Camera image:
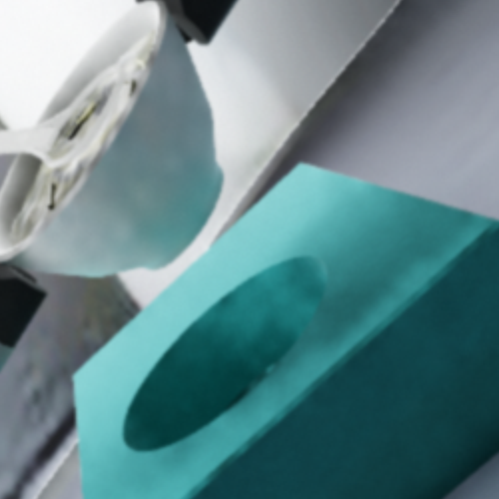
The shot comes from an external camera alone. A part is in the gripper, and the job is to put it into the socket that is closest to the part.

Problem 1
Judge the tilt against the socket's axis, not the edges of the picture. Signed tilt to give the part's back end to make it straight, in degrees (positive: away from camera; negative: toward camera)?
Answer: +10°
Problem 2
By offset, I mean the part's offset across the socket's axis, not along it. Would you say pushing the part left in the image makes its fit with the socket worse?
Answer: No
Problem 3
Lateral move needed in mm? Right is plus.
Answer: -9.6 mm
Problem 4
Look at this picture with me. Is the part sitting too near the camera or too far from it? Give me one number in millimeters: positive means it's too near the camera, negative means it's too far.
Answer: -7.1 mm
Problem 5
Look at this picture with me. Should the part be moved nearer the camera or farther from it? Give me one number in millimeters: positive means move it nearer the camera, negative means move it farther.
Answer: +7.1 mm
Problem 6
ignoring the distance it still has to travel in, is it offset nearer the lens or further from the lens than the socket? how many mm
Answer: further from the lens, 7.1 mm
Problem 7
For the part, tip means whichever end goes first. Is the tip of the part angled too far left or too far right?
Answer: Too far right
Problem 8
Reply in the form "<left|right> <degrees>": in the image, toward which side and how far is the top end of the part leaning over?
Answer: left 11
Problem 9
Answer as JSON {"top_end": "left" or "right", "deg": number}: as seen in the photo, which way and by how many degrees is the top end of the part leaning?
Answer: {"top_end": "left", "deg": 11}
